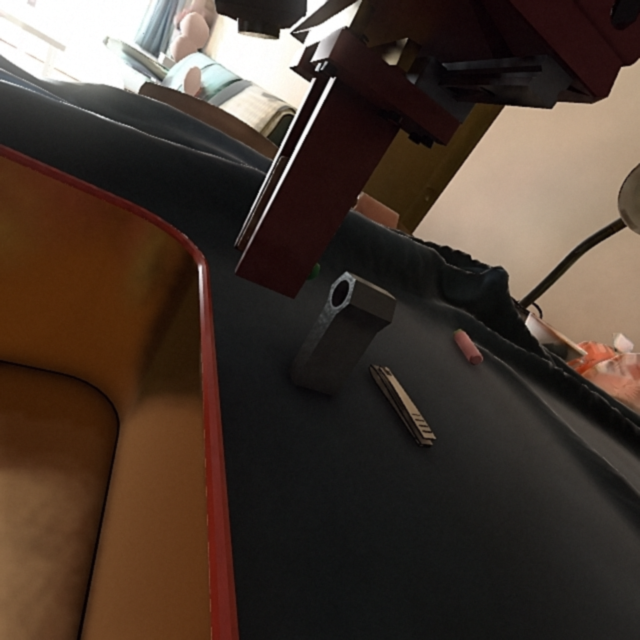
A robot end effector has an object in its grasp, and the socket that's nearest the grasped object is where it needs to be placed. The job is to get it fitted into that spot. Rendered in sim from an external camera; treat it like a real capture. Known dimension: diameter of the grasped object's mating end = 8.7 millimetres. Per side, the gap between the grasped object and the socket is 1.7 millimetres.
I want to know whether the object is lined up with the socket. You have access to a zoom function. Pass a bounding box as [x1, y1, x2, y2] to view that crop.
[300, 230, 400, 330]
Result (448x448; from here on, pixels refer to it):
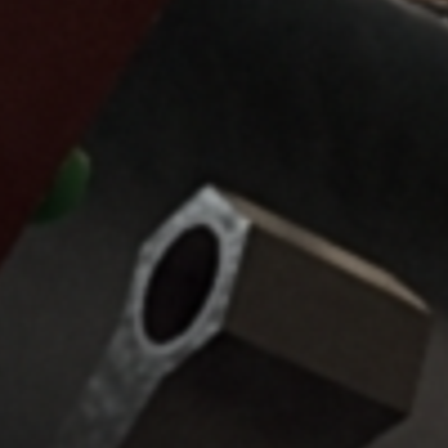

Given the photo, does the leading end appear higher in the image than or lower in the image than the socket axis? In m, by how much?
0.0039 m higher

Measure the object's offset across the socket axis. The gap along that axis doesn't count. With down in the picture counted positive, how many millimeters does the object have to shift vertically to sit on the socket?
3.9 mm

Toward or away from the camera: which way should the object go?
Toward the camera

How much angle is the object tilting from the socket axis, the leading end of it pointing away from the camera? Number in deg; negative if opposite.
-3

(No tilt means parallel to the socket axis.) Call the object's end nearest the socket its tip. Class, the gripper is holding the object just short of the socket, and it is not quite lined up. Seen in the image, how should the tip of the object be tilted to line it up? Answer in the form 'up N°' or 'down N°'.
down 7°

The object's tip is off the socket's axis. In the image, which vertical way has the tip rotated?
Up
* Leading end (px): (81, 190)
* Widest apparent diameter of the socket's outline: 131 px
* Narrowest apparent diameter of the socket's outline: 64 px
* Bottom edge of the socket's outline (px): (151, 342)
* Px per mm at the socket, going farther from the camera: 5.3

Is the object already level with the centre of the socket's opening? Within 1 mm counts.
No
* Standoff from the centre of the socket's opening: 0.0123 m
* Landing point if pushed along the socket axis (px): (188, 242)
